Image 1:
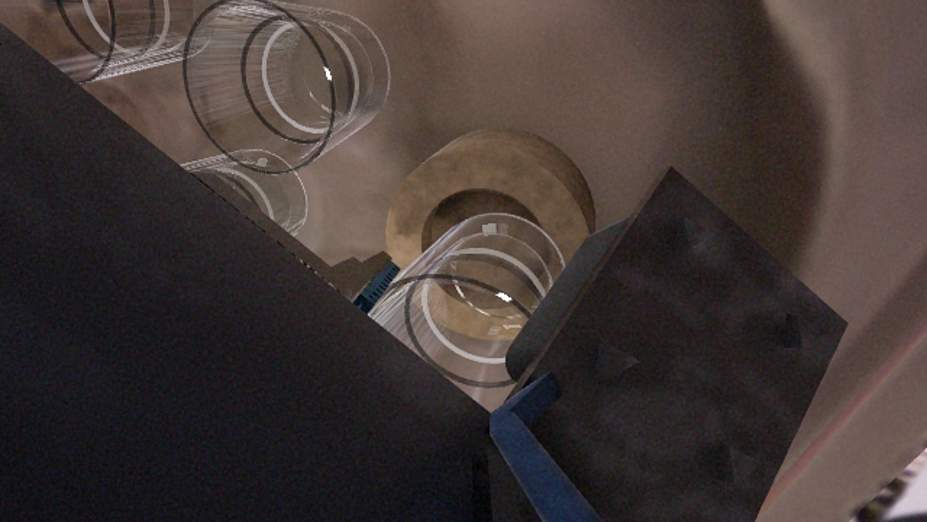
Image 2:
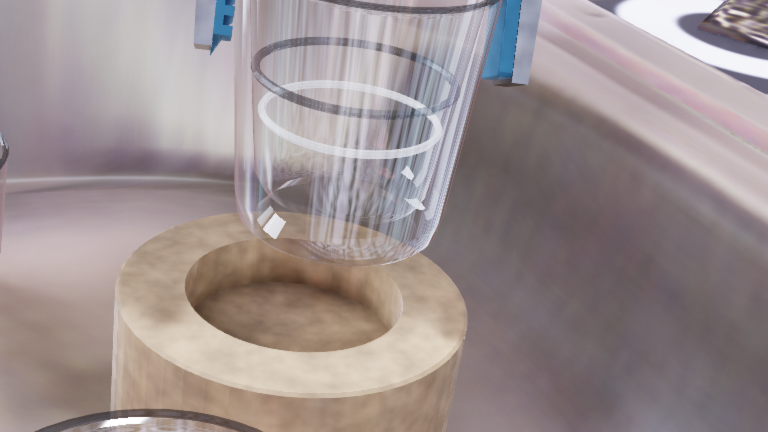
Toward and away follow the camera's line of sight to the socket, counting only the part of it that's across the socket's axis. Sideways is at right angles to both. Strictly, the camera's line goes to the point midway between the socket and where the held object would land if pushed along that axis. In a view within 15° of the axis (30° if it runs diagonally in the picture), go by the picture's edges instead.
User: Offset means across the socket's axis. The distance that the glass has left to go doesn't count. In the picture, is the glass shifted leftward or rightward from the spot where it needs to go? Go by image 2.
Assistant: It's shifted rightward.
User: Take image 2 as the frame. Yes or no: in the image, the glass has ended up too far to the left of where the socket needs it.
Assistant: No
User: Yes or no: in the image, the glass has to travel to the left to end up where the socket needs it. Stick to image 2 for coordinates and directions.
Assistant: Yes
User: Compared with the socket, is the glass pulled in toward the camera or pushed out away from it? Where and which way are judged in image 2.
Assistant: Pushed out
